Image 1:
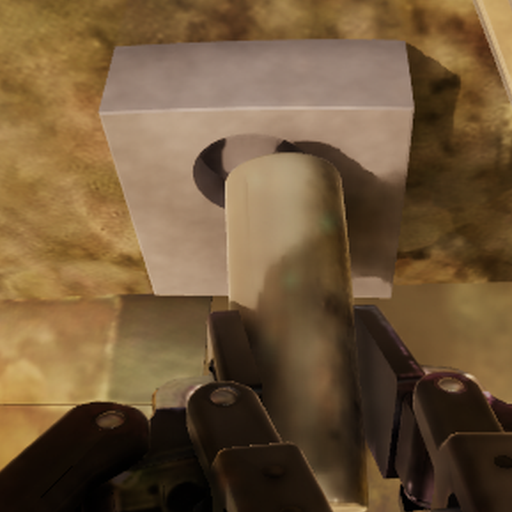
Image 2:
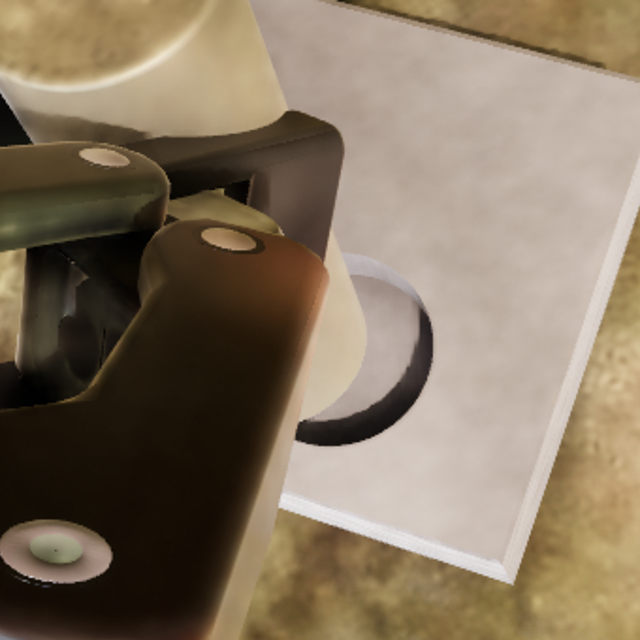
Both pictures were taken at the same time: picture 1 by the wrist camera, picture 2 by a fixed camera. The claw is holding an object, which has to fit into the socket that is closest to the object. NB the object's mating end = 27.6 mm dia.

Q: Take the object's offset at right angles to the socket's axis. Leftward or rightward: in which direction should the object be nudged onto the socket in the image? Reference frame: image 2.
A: Rightward

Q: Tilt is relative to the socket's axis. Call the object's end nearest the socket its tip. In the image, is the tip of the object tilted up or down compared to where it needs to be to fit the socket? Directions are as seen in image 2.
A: down

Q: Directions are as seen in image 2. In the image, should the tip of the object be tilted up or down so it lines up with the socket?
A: up
